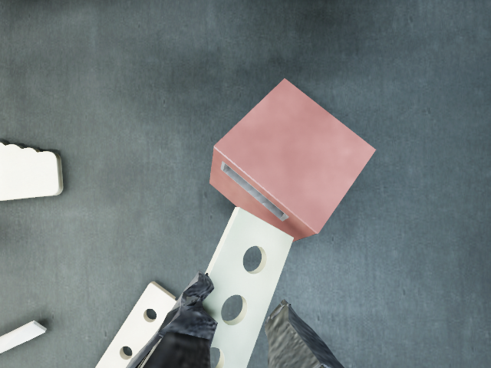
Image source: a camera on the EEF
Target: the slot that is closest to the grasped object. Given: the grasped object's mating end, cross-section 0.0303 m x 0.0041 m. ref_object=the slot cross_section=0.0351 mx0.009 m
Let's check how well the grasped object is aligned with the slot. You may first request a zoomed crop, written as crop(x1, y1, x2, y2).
crop(20, 68, 320, 368)
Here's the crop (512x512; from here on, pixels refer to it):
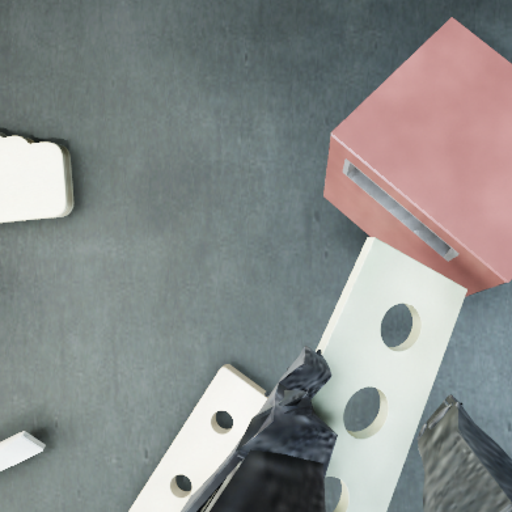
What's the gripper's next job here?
Swing the grasped object's tail end 16.3° to the left and 6.1° toward the viewer, pivoting on its leading end. Roll it 23.2° anticlockwise, as seen from its tail end. Move the grasped object 13 mm to the left and 4 mm away from the viewer. Then slide it straight in.
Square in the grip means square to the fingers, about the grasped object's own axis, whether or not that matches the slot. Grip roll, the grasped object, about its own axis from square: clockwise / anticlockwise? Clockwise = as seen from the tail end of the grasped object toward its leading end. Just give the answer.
Clockwise
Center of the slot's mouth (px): x=398, y=211
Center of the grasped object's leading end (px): x=419, y=263
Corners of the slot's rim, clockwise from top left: x=349, y=162, x=454, y=250, x=444, y=257, x=346, y=175
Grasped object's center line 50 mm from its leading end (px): x=332, y=474
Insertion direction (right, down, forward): [0.63, -0.69, 0.36]
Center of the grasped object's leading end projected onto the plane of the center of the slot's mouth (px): x=439, y=238
